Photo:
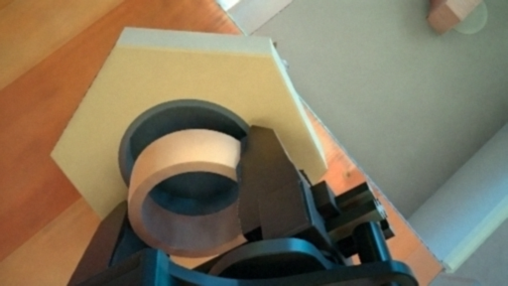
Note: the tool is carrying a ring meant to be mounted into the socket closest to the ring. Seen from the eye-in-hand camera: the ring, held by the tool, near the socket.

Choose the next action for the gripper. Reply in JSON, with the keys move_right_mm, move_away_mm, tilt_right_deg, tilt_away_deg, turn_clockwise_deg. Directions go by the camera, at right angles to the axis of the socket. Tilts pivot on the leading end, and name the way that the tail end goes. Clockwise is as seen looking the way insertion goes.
{"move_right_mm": -2.2, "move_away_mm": -2.2, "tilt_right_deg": -5, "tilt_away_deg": -6, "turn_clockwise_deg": 0}

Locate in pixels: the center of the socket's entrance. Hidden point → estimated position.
[191, 163]

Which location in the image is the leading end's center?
[196, 179]

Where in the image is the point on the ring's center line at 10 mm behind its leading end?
[197, 201]

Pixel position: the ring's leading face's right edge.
[258, 182]

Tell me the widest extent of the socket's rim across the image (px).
131

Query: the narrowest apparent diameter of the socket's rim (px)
109

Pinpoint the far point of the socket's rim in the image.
[185, 214]

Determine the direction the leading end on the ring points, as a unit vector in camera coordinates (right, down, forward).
[-0.11, -0.61, 0.78]

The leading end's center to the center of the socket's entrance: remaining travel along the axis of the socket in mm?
5 mm

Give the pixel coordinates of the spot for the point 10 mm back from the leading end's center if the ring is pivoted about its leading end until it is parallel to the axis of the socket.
[194, 198]

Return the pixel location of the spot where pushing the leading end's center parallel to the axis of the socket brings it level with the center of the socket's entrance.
[197, 170]
